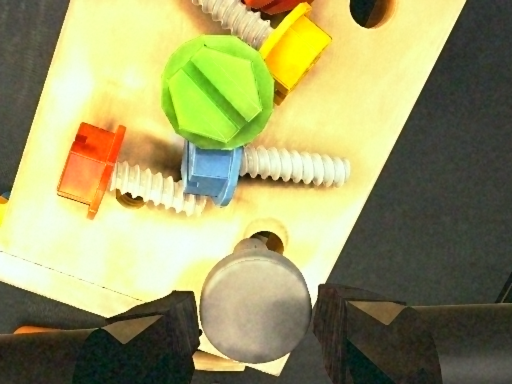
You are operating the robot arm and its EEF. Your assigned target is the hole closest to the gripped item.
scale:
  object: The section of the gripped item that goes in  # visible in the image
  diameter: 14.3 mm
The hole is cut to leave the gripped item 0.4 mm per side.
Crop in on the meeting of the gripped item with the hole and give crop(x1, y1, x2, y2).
crop(170, 200, 300, 330)
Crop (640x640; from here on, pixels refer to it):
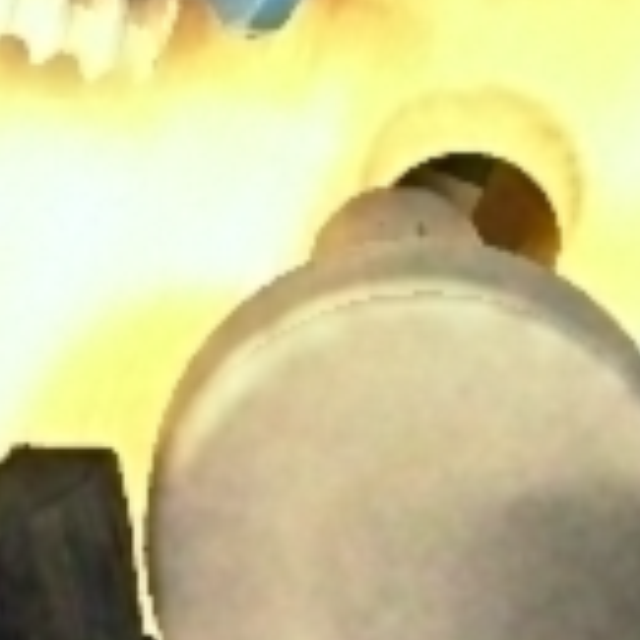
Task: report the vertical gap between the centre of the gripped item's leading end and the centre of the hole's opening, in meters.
0.003 m
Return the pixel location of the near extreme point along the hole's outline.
(455, 152)
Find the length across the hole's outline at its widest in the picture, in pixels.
194 px
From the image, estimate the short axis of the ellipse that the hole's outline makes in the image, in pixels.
177 px
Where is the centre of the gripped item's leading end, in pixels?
(397, 270)
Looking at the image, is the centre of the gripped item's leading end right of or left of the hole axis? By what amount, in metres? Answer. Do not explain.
Left, 0.005 m
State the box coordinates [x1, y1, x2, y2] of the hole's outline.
[367, 152, 560, 331]
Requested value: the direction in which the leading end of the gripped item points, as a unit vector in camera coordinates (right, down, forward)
[-0.04, -0.19, 0.98]
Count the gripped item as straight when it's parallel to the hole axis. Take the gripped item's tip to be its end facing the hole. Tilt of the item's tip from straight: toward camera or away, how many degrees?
Away, 6°
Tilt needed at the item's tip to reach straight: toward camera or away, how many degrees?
Toward, 6°
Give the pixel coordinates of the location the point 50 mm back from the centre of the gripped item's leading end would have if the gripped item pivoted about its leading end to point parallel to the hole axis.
(418, 602)
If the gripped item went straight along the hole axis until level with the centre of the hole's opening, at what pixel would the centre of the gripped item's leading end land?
(396, 253)
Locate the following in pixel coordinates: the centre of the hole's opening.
(464, 242)
